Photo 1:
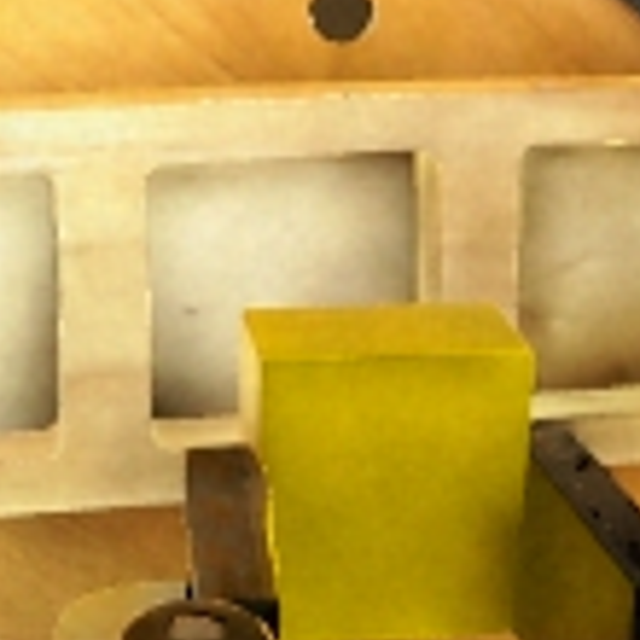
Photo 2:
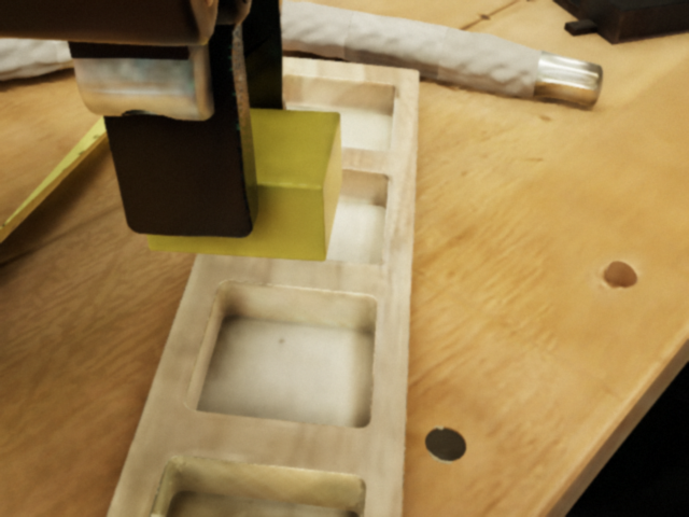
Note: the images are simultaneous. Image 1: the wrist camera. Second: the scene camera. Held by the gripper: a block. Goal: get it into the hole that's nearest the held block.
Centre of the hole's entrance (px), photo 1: (296, 300)
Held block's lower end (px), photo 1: (365, 443)
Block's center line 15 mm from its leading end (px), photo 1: (392, 498)
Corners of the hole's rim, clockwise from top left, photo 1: (141, 163), (439, 148), (438, 428), (152, 452)
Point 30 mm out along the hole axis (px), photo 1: (355, 358)
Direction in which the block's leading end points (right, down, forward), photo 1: [-0.04, -0.32, 0.95]
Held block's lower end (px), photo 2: (251, 214)
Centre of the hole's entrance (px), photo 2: (288, 348)
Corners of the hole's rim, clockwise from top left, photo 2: (219, 279), (379, 296), (369, 430), (181, 409)
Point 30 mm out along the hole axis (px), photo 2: (292, 245)
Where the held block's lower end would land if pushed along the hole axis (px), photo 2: (252, 342)
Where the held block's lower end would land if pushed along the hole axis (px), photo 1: (293, 360)
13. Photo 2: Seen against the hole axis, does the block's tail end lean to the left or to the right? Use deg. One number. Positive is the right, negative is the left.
-3.3
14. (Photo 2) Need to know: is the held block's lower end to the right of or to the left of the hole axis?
Left
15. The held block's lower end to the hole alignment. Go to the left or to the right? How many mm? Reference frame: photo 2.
Right, 7.9 mm
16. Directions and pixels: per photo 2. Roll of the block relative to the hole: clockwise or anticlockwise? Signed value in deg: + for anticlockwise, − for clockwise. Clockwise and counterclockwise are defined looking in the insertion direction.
-0.9
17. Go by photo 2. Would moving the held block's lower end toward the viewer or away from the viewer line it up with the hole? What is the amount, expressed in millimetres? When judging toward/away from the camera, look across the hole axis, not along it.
Toward, 1.7 mm
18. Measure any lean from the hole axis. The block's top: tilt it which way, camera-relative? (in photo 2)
Toward the camera.
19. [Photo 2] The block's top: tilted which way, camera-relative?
Away from the camera.
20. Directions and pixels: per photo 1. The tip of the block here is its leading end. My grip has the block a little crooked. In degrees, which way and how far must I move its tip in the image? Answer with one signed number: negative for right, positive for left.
4.4°
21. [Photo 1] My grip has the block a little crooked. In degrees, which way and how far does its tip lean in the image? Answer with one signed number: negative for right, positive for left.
-4.4°
